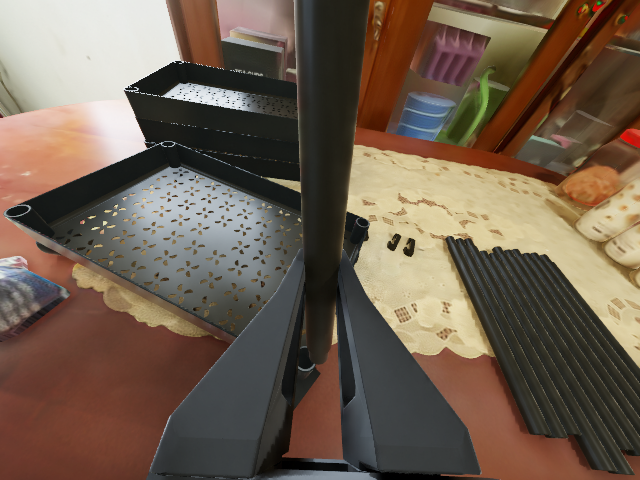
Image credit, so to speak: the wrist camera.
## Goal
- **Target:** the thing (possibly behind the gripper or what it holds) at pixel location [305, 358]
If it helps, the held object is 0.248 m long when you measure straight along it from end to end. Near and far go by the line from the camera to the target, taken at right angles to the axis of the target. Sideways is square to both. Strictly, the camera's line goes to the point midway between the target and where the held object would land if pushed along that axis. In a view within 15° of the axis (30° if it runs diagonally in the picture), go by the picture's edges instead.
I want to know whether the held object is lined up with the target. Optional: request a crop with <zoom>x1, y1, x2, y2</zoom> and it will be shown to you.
<zoom>270, 310, 370, 410</zoom>
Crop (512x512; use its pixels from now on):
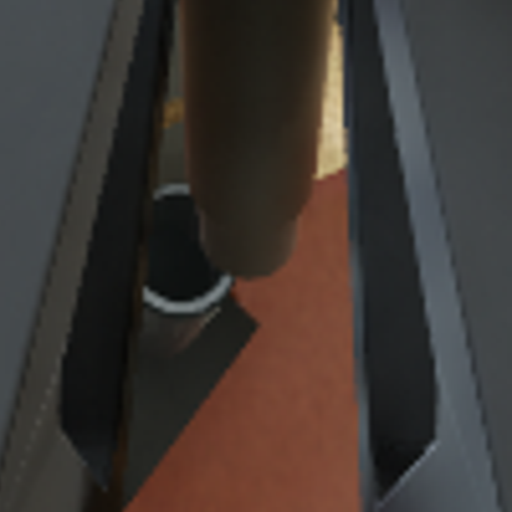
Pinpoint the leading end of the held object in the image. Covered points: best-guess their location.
(249,229)
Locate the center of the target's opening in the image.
(181,246)
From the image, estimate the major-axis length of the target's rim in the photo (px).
105
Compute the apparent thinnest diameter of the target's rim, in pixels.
95
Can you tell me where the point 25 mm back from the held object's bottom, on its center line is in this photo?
(252,136)
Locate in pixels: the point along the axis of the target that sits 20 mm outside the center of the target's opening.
(199,205)
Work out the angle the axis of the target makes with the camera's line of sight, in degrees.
15.3
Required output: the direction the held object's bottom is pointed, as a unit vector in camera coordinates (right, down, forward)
[-0.02, 0.78, 0.63]
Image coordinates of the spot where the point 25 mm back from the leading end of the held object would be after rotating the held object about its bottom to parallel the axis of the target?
(282,171)
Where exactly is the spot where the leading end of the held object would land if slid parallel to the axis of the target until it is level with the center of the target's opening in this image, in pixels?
(233,255)
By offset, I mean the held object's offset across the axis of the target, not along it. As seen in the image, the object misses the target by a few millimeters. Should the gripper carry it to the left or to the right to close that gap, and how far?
To the left, 7.3 mm
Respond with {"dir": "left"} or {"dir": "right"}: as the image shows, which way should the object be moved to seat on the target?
{"dir": "left"}
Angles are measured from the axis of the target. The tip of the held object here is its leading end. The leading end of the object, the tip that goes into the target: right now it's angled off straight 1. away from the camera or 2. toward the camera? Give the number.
2
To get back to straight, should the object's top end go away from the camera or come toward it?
Toward
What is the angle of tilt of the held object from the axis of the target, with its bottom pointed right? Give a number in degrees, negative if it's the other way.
11.6
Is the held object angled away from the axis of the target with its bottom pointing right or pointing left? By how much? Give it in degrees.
11.6° right
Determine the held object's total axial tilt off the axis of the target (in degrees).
12.5
